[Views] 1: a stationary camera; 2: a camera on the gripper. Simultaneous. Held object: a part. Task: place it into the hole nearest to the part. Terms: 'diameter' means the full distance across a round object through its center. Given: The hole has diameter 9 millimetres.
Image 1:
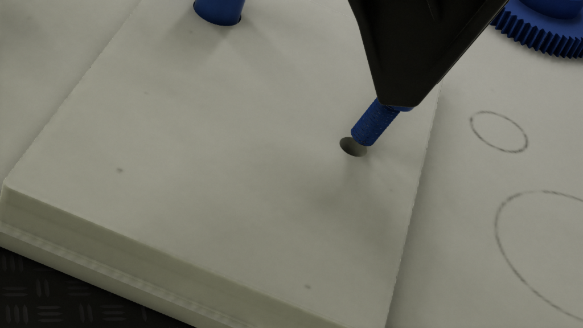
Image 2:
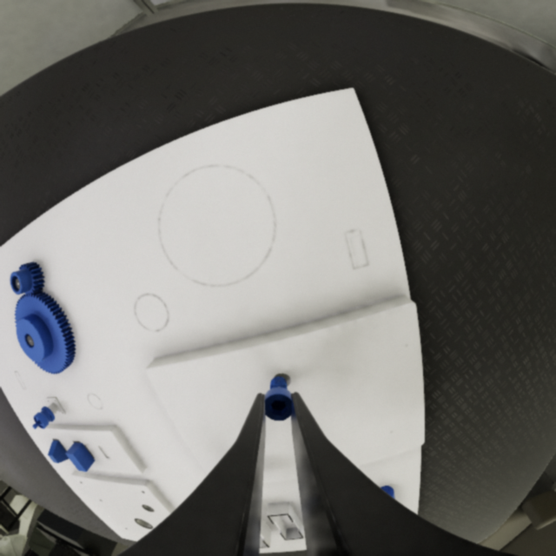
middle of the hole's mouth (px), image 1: (353, 146)
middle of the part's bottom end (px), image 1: (362, 136)
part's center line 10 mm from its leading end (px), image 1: (378, 116)
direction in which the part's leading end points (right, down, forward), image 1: [-0.46, 0.59, 0.66]
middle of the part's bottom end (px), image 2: (278, 383)
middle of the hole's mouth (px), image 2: (282, 380)
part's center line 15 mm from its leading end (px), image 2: (278, 395)
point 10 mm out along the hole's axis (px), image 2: (281, 391)
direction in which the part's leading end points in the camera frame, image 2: [0.01, 0.00, 1.00]
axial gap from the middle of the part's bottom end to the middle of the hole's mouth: 4 mm
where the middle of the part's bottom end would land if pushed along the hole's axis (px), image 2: (278, 379)
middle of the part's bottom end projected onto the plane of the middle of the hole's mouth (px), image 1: (358, 145)
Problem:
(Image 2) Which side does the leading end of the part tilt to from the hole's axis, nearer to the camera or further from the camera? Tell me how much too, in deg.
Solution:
further, 12°
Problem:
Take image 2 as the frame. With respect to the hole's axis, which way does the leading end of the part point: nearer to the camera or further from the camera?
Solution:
further
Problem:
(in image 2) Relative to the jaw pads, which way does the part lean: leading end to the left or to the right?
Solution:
right
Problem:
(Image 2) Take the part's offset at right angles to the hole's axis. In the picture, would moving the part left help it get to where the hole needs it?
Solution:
No
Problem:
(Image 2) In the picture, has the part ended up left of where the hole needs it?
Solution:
Yes
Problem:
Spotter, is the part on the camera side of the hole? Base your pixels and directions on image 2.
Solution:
Yes
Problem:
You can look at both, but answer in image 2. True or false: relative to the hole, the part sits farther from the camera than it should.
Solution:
False
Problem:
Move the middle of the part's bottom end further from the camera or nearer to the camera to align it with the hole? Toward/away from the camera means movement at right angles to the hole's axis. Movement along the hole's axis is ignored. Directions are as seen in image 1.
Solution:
nearer
